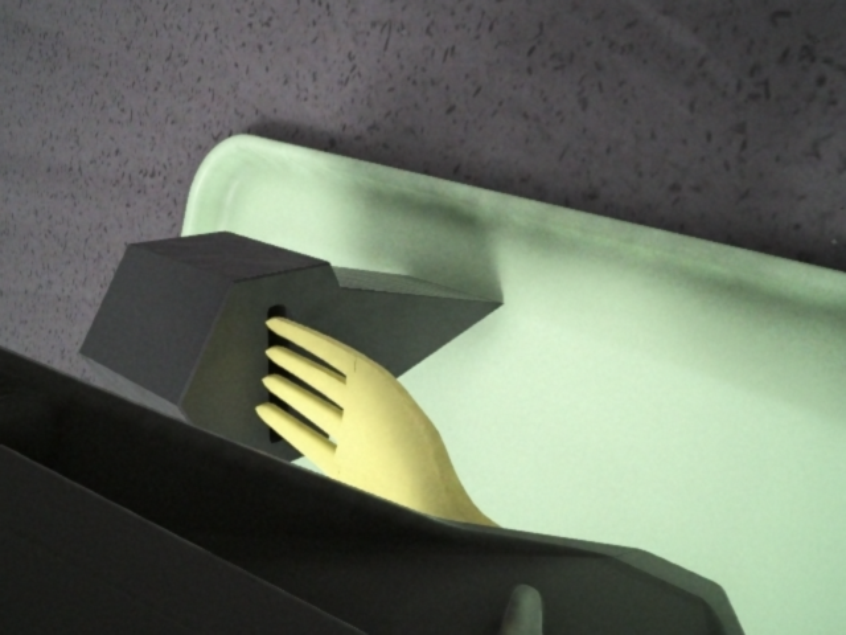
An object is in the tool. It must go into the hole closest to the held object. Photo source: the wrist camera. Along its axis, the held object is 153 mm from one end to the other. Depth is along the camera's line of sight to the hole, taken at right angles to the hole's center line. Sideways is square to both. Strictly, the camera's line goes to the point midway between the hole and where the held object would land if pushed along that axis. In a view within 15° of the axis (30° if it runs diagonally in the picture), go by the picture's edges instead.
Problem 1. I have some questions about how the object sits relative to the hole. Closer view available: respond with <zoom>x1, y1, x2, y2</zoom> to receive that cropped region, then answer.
<zoom>120, 140, 550, 570</zoom>
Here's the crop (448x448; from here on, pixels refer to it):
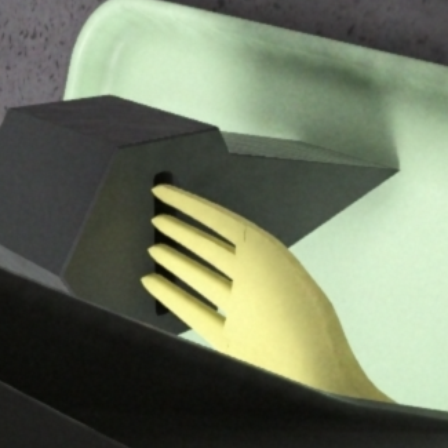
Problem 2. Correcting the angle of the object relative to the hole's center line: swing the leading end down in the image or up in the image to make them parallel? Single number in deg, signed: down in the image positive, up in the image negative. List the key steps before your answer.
Leading end at (153,233)
50 mm back along its center line: (376,375)
If it were straight, that would be at (379,332)
The difference has a component of 41.1 px down in the image
At about 6.97 px/mm, that's 41.1 / 6.97 = 5.9 mm
Its back end leans asin(5.9 / 50) = 7° that way, so its leading end points up in the image
So: +7
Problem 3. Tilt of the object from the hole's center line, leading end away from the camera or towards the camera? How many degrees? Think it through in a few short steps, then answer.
If it were straight, the object would be seen about 44° from end-on
It's seen about 50° from end-on
Its back end leans 50 - 44 = 6° away from the camera, so its leading end points towards the camera
So: 6° towards
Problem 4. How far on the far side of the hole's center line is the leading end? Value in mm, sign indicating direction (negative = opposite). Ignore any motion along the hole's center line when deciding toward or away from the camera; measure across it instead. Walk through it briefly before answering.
Leading end at (153,233), hole at (170,242)
Gap along the axis ≈ 2.3 mm
Pushed straight in, it lands at (145,229)
Its miss has a component of 28.4 px towards the camera
Scale that way ≈ 3.93 px/mm
Offset = 28.4 / 3.93 = 7.2 mm
So: -7.2
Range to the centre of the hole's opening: 16.0 cm
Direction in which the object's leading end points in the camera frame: [-0.76, -0.39, 0.53]
